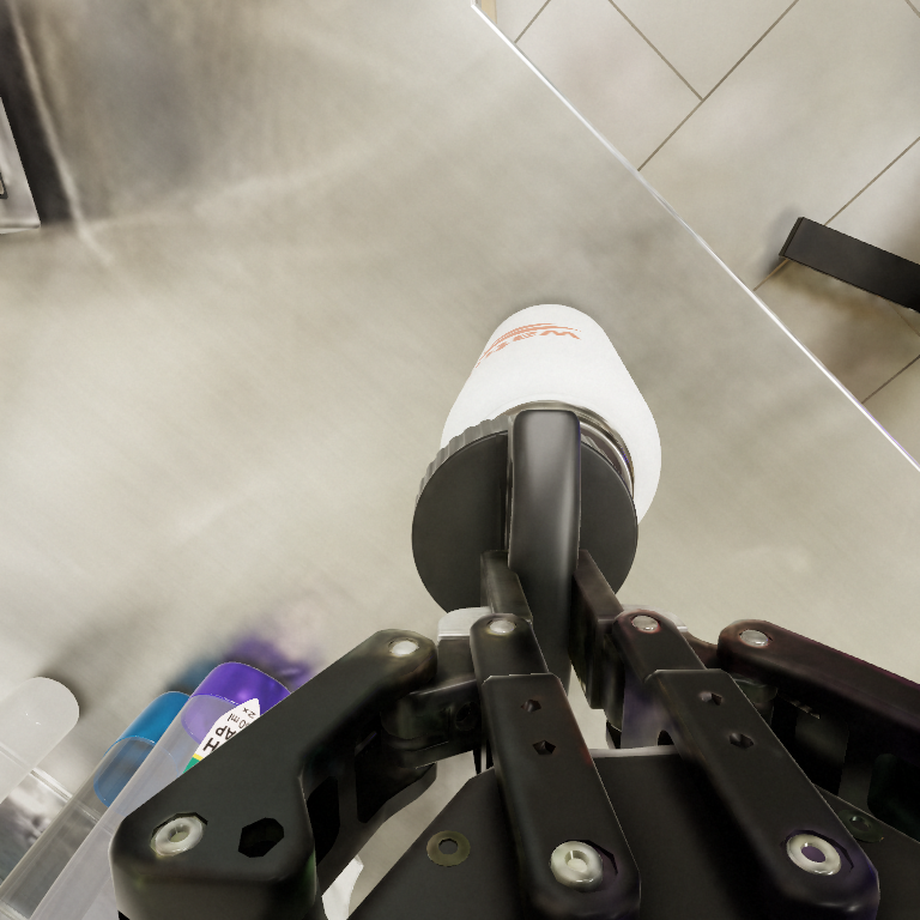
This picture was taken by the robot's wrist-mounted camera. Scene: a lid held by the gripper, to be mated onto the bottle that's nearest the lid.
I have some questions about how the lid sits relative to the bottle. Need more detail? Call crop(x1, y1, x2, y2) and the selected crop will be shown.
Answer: crop(390, 320, 730, 660)
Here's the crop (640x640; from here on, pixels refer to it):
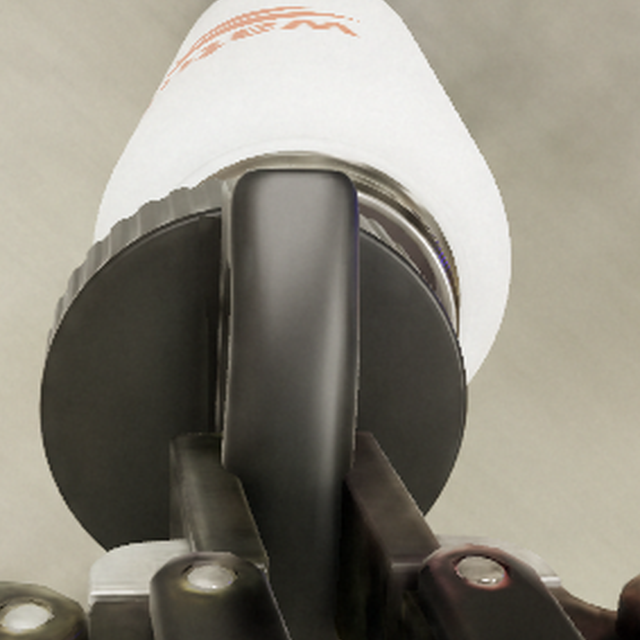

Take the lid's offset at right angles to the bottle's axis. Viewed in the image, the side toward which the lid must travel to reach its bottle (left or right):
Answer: Right

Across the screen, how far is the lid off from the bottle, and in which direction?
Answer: 9.6 mm to the left

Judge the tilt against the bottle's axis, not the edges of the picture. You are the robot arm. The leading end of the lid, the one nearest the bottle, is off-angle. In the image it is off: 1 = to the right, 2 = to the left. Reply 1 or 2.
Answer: 2

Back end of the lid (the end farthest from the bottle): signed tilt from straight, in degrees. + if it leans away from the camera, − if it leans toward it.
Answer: -3°

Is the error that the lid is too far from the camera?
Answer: No

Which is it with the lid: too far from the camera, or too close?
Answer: Too close to the camera, 1.2 mm.
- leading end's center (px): (242, 369)
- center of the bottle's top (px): (297, 332)
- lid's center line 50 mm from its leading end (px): (276, 497)
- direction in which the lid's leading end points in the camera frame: [-0.01, -0.27, 0.96]
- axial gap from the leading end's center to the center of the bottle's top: 21.8 mm
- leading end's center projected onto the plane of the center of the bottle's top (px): (246, 323)
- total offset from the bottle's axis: 9.6 mm
